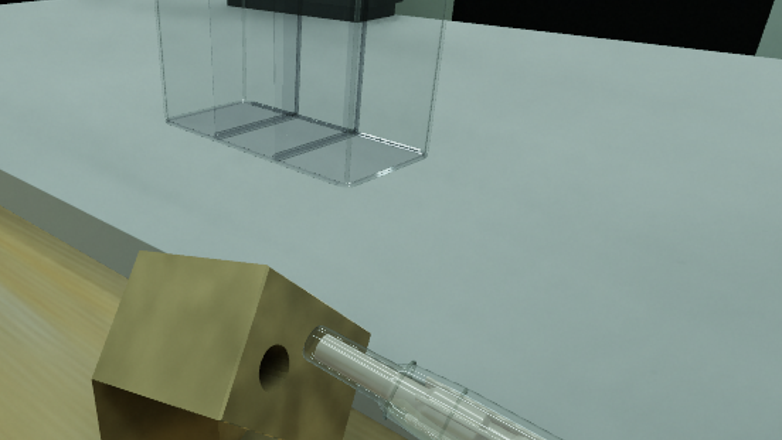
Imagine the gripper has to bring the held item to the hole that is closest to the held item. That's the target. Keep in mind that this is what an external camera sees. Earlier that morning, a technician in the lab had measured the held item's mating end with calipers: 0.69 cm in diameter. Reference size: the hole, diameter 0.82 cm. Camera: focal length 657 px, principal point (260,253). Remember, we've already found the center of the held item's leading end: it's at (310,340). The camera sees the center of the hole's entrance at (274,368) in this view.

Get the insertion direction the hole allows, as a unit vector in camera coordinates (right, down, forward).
[-0.77, -0.08, 0.63]

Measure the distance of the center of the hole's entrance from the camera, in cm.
11.2 cm

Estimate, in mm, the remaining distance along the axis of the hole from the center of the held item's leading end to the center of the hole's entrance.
2.8 mm

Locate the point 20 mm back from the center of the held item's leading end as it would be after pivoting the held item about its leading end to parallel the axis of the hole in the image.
(417,361)

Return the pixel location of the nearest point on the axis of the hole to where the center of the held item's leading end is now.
(288,371)

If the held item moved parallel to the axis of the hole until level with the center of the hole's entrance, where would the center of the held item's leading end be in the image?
(297,337)

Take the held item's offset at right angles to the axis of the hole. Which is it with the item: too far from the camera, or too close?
Too far from the camera, 4.7 mm.

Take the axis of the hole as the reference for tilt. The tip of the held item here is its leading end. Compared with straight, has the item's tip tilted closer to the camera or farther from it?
Closer to the camera.

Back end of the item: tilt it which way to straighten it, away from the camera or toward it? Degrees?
Toward the camera, 18°

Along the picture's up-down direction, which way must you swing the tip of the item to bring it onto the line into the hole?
Downward

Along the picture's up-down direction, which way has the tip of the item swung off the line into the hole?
Upward
